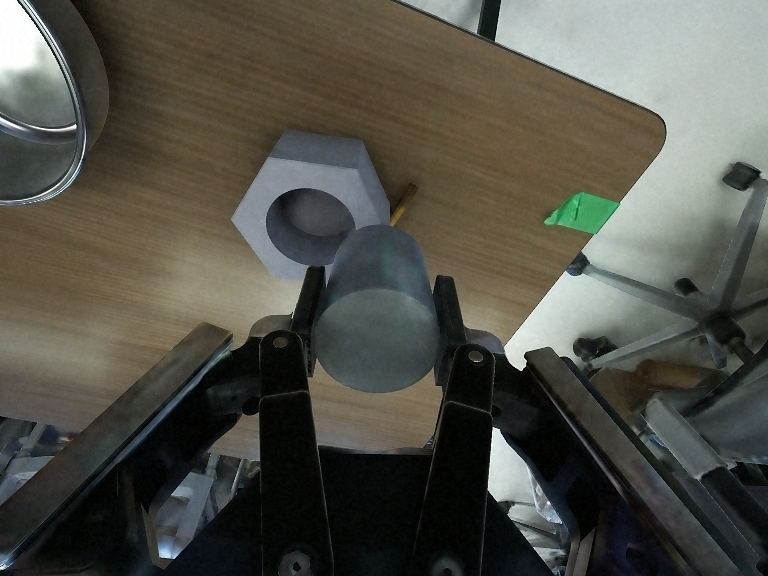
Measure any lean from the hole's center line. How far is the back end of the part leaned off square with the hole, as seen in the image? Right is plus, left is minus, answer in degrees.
-1.7°
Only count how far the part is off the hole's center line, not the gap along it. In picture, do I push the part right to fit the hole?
No
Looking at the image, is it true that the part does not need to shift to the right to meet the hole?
Yes
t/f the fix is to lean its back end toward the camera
false
